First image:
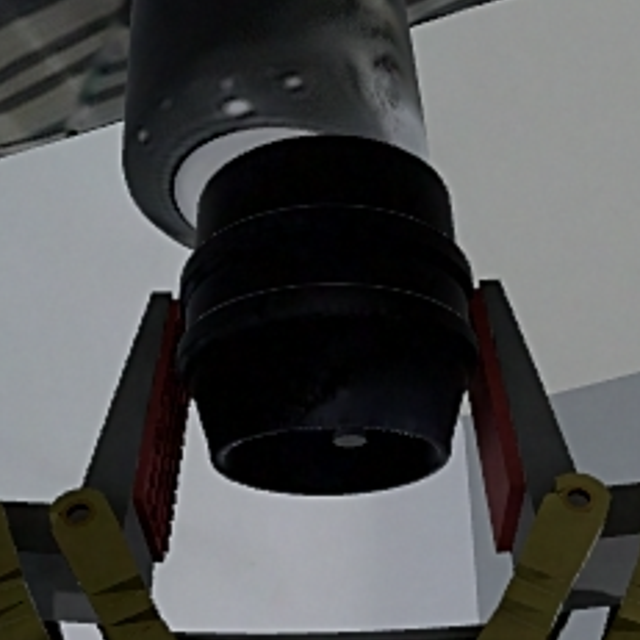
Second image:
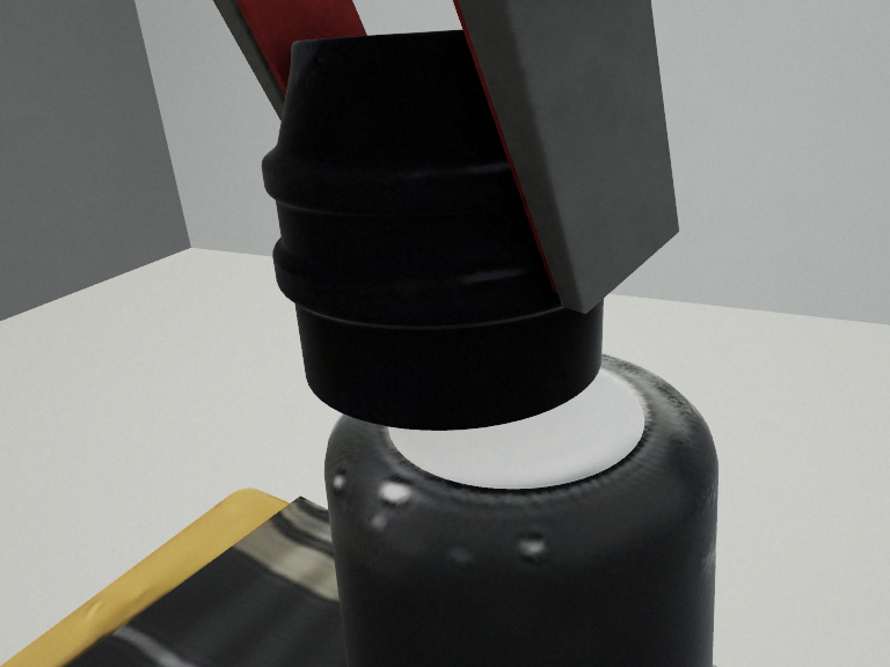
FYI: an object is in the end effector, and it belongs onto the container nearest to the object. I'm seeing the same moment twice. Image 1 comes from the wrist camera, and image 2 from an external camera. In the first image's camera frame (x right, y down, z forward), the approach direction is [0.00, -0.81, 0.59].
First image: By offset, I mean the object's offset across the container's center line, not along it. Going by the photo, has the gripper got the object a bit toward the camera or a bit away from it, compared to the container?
A bit toward the camera, 6 mm.

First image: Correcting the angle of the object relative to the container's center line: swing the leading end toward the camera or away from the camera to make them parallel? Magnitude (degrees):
Away, 1 deg
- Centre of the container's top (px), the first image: (275, 197)
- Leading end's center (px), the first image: (324, 214)
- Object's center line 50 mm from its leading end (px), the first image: (329, 415)
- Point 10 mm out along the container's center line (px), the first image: (275, 230)
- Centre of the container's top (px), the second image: (511, 410)
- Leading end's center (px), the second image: (452, 356)
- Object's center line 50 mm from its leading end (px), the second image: (437, 100)
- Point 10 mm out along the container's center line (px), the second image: (510, 365)
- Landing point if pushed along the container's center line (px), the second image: (455, 397)
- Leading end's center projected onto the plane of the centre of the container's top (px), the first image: (323, 182)
